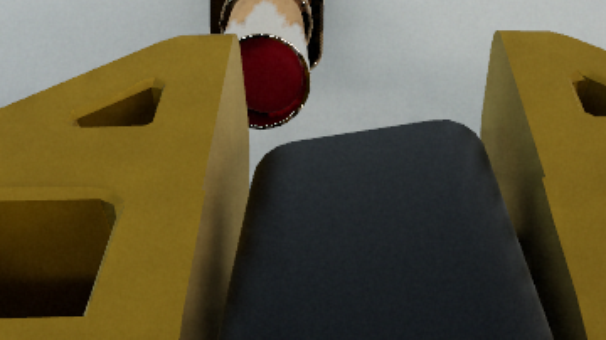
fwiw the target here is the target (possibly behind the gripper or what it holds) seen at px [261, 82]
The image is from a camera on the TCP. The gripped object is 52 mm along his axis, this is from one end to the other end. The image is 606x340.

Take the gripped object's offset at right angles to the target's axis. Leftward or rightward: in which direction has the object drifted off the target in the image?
Rightward
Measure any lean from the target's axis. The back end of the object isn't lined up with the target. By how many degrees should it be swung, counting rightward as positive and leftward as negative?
+4°
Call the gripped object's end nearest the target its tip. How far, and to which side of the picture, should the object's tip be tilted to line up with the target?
4° to the left
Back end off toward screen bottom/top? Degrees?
Toward screen bottom, 6°
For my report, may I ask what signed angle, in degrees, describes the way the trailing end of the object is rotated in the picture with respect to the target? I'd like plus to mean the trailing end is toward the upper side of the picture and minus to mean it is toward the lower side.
-6°
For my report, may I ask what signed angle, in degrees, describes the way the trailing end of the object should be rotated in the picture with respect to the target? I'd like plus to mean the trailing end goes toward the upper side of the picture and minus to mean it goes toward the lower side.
+6°
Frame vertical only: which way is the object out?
Toward the bottom
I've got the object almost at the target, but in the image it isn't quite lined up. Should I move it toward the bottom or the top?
top
